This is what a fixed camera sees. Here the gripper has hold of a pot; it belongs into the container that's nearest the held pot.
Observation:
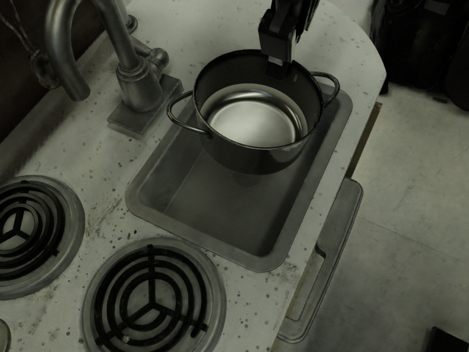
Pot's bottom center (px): (251, 133)
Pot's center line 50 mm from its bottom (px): (257, 102)
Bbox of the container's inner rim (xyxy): [132, 60, 343, 261]
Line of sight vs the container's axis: 34 deg
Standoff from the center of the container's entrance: 23.9 mm
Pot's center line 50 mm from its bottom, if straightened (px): (251, 103)
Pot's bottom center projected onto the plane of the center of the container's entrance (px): (251, 145)
